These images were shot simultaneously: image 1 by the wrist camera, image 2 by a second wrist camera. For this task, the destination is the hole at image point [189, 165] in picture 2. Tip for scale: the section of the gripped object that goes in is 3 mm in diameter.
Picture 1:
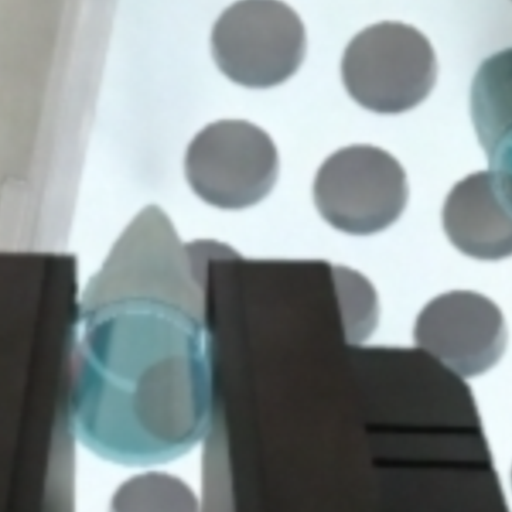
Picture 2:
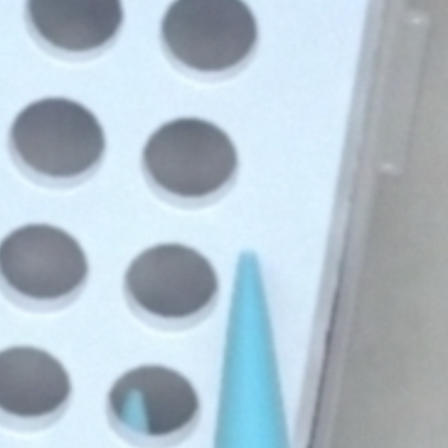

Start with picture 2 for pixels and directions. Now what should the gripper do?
Swing the gripped object's back end 2° left and 13° closer to the camera, pivoting on its leading end. Move the gripped object 5.1 mm left and 6.4 mm closer to the camera. Then guide it straight in.
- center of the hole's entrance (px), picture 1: x=205, y=283
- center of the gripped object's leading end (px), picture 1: x=152, y=213
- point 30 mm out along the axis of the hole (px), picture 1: x=213, y=441
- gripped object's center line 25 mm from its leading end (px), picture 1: x=149, y=258
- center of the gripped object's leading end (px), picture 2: x=248, y=257
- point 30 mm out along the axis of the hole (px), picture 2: x=176, y=293
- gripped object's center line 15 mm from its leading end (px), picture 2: x=249, y=363
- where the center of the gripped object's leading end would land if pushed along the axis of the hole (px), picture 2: x=248, y=247
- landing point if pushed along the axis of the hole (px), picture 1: x=152, y=202
